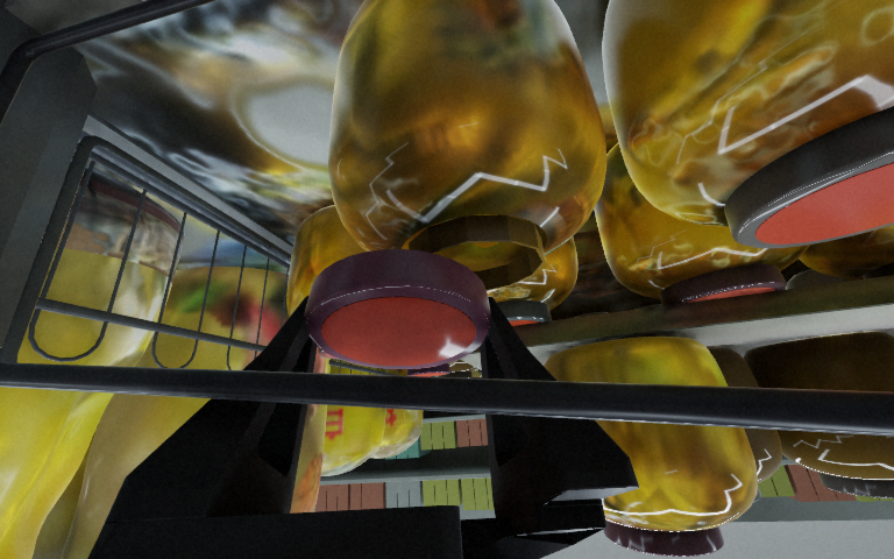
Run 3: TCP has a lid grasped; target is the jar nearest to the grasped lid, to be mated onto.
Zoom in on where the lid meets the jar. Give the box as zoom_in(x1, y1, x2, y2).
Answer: zoom_in(150, 0, 670, 520)
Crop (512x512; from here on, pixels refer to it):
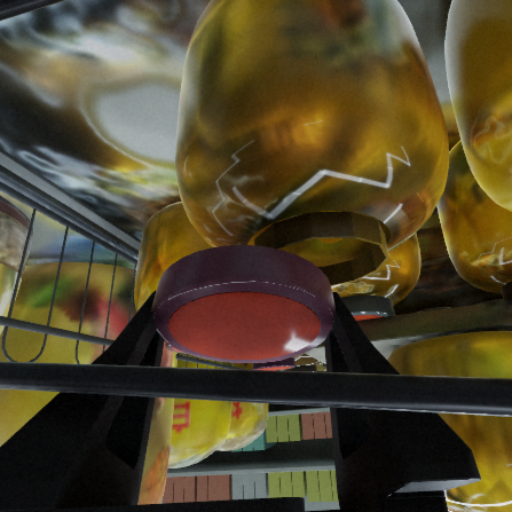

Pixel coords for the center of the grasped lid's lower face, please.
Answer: (247, 300)

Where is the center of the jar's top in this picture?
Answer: (321, 266)

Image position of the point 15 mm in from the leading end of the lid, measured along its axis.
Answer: (246, 332)

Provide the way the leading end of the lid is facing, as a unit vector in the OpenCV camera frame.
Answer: [-0.05, -0.81, 0.58]

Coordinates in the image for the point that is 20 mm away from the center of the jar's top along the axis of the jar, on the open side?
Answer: (326, 308)

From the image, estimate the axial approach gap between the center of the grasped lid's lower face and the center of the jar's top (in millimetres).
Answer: 16 mm

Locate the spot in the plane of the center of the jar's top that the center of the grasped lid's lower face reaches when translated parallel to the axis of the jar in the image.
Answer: (246, 266)

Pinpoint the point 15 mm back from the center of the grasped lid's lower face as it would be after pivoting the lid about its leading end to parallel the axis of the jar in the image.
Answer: (248, 334)

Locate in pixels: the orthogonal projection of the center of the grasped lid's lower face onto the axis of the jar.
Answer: (325, 299)

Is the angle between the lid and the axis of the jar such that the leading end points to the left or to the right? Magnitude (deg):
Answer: right, 1°

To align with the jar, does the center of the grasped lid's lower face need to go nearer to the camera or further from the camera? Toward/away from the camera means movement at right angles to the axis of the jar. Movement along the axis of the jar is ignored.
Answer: further

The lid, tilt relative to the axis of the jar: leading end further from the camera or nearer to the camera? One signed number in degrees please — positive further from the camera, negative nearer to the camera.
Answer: +14

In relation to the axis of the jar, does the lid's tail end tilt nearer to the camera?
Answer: yes

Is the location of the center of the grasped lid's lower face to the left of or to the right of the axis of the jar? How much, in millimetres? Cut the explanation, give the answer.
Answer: left, 34 mm
